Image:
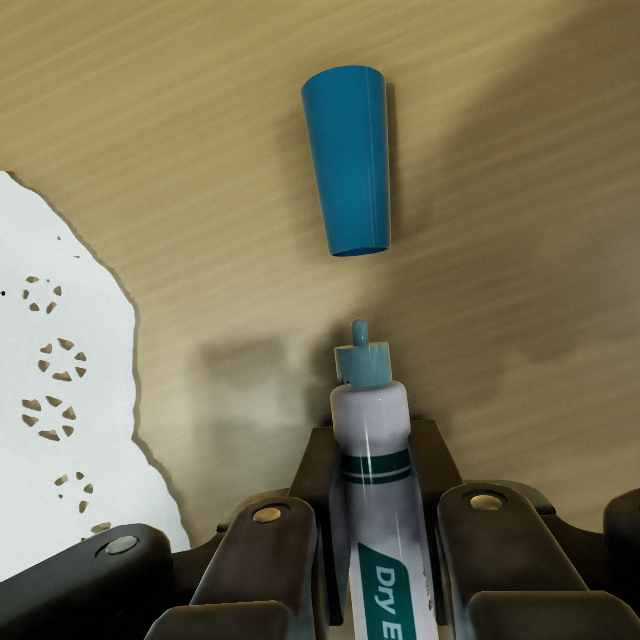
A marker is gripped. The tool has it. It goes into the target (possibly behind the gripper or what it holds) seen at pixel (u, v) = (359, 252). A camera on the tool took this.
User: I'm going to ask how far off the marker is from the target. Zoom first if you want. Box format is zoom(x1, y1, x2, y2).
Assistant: zoom(180, 220, 480, 520)
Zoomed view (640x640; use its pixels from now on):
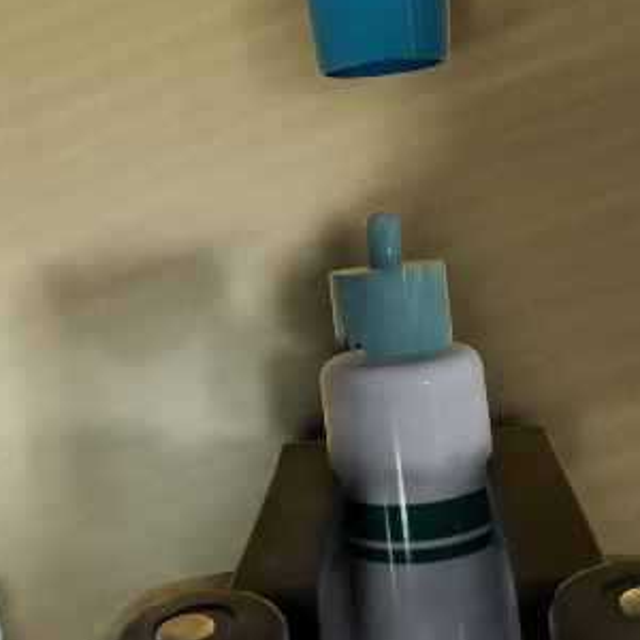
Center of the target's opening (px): (383, 68)
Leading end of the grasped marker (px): (379, 211)
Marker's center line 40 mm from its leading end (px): (425, 602)
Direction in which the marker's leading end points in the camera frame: [-0.12, -0.99, 0.00]
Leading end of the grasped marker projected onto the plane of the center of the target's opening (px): (365, 73)
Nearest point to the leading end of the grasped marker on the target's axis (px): (398, 209)
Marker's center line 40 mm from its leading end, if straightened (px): (421, 599)

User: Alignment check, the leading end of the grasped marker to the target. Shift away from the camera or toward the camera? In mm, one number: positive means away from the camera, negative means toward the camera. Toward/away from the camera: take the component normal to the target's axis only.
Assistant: -2.0

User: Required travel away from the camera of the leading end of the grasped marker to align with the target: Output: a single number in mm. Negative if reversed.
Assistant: -2.0

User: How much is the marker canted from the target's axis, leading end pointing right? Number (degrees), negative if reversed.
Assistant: -0.7

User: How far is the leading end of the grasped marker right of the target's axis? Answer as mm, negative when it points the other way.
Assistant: -1.9

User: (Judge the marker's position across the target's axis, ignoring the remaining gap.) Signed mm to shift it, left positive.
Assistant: -1.9 mm
